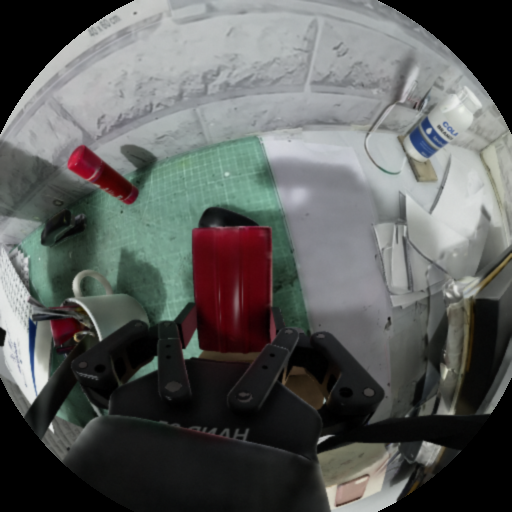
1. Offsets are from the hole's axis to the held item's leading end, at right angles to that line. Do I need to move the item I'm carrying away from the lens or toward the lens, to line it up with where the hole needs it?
I need to move it toward the lens.
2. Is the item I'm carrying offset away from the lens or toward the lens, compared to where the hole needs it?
It's offset away from the lens.
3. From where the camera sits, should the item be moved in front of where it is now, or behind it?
in front
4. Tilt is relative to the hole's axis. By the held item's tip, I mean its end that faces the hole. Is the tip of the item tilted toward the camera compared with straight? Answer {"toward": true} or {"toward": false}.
{"toward": false}
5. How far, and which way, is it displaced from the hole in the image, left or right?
13.9 mm left
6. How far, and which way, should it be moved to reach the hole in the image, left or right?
13.9 mm right
